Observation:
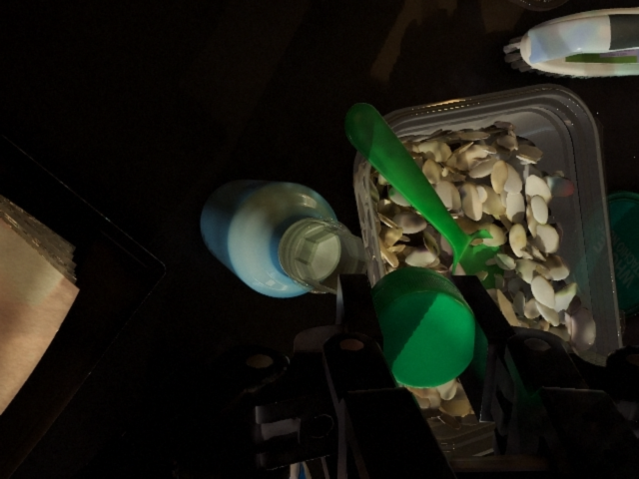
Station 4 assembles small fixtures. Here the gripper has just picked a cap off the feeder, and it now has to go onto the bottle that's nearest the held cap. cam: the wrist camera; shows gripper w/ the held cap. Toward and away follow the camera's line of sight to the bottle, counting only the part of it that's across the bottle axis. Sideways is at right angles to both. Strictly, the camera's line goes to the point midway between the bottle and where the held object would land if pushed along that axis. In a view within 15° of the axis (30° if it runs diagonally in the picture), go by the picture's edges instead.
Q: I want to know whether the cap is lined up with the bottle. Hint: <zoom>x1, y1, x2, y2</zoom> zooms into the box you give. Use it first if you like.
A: <zoom>240, 140, 520, 420</zoom>
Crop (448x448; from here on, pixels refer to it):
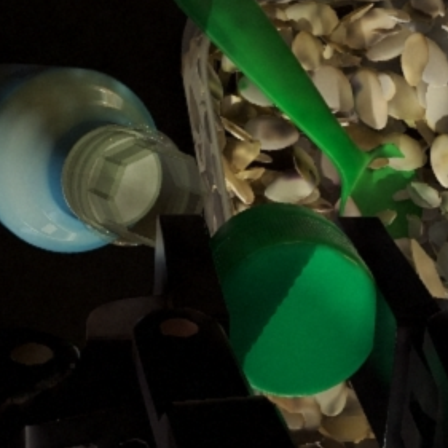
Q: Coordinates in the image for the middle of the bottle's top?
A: (158, 196)
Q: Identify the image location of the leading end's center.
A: (274, 276)
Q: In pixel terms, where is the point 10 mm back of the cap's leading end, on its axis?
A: (286, 299)
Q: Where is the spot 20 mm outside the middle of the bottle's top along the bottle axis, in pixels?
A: (196, 212)
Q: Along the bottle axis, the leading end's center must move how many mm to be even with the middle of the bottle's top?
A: 38.3 mm
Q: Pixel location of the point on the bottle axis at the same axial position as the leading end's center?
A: (238, 229)
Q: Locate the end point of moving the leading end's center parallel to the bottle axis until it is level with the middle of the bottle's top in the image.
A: (189, 235)
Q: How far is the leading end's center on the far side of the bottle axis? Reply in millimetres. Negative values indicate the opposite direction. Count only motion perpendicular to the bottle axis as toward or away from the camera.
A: 9.3
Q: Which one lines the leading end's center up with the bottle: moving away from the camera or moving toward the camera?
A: toward
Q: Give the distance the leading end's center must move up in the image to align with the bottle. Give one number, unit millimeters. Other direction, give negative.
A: 4.3
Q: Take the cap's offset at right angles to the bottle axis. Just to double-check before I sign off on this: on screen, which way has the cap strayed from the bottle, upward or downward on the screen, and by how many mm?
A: Downward, 4.3 mm
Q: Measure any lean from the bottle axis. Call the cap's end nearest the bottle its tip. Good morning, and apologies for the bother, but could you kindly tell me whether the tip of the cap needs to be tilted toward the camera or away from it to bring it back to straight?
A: Toward
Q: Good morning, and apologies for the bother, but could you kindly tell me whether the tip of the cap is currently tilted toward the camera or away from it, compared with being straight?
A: Away
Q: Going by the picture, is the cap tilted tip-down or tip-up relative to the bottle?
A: tip-up
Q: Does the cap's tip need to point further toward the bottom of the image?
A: Yes
